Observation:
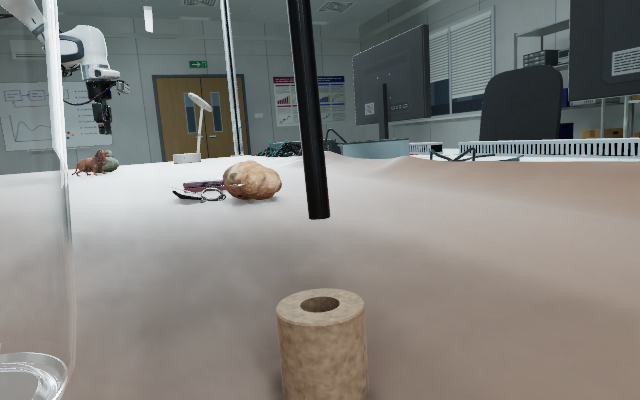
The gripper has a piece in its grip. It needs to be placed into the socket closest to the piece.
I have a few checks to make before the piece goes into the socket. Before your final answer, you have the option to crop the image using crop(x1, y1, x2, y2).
crop(180, 60, 460, 340)
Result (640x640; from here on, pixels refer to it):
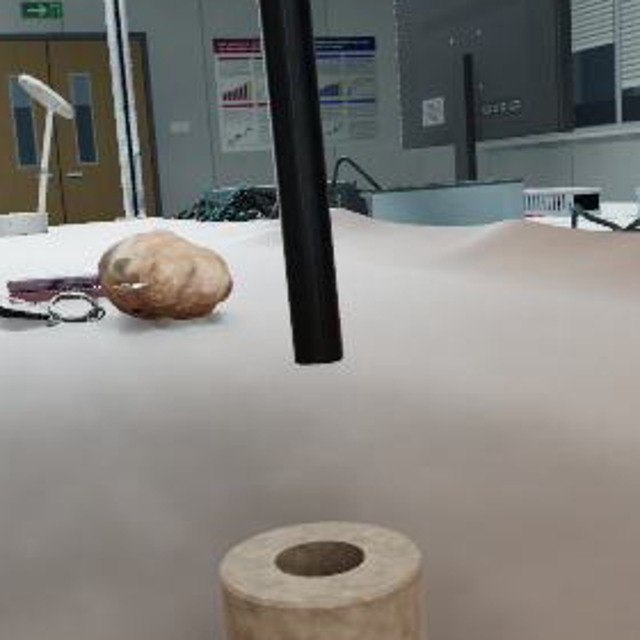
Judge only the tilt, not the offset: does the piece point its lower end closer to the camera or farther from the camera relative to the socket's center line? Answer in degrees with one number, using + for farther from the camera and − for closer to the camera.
1
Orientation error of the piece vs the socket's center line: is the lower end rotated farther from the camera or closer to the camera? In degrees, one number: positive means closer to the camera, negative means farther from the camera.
-1
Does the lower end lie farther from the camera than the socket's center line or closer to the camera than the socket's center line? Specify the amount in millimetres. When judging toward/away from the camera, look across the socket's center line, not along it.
0.7 mm closer
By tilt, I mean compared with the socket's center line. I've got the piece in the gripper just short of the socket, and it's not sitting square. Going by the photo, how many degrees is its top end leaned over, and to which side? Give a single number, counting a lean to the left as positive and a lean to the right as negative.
2°
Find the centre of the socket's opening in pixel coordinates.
(319, 558)
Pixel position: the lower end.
(319, 359)
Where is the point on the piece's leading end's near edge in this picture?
(319, 364)
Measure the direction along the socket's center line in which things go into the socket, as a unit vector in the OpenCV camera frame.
[0.07, 0.99, 0.15]
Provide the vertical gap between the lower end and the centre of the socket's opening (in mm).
24.6
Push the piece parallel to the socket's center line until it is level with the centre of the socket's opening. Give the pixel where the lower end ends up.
(333, 559)
